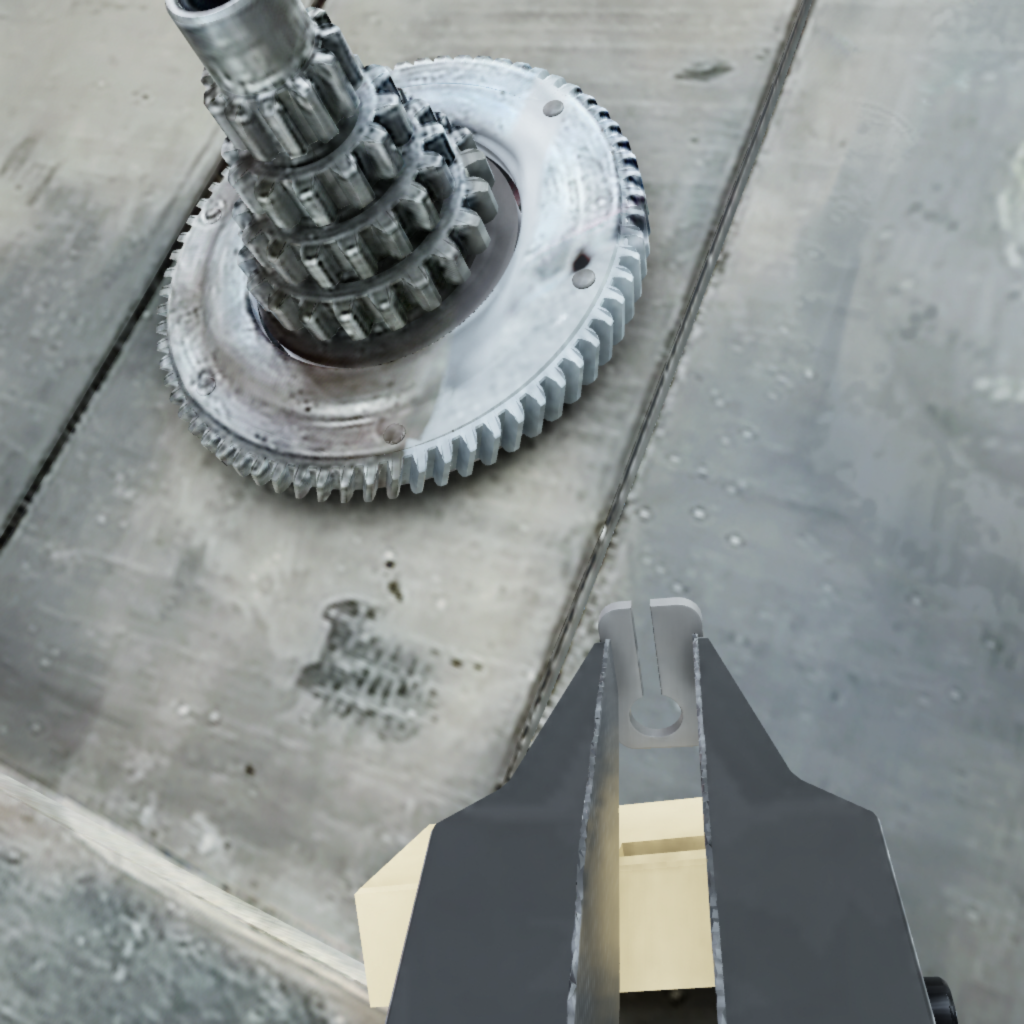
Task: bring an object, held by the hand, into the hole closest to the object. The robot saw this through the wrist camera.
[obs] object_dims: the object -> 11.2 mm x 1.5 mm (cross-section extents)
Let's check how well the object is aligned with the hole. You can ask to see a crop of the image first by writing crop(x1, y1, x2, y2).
crop(470, 520, 850, 900)
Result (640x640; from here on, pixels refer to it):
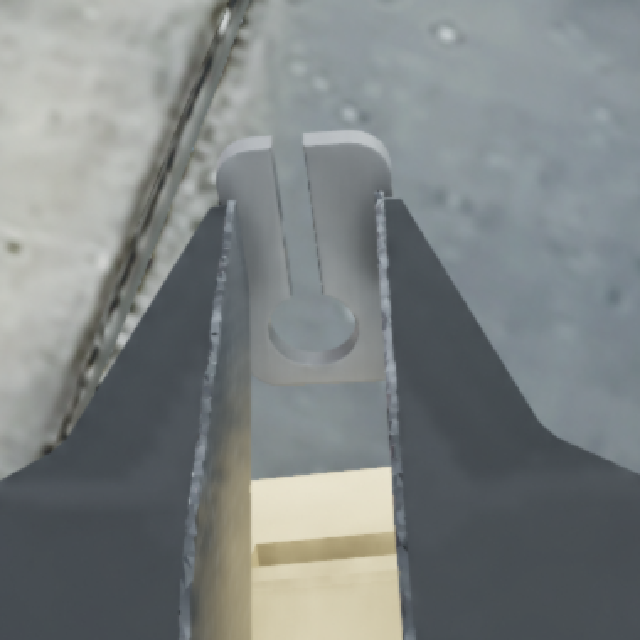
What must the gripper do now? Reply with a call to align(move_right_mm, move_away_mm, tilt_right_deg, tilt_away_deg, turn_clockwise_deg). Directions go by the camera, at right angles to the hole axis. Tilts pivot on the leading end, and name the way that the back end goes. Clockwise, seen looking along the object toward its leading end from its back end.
align(0.3, -0.4, -1, 28, 0)
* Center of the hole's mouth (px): x=361, y=545
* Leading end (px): x=329, y=378
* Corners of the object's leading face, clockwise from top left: x=251, y=375, x=408, y=367, x=409, y=381, x=250, y=389
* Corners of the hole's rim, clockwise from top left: x=255, y=544, x=473, y=524, x=474, y=547, x=246, y=567
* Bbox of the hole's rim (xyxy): [246, 524, 474, 567]
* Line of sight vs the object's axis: 51 degrees
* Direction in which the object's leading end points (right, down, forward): [0.17, 0.90, 0.41]
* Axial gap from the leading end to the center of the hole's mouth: 11.3 mm
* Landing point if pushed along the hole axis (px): x=356, y=544
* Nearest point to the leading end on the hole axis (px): x=334, y=378
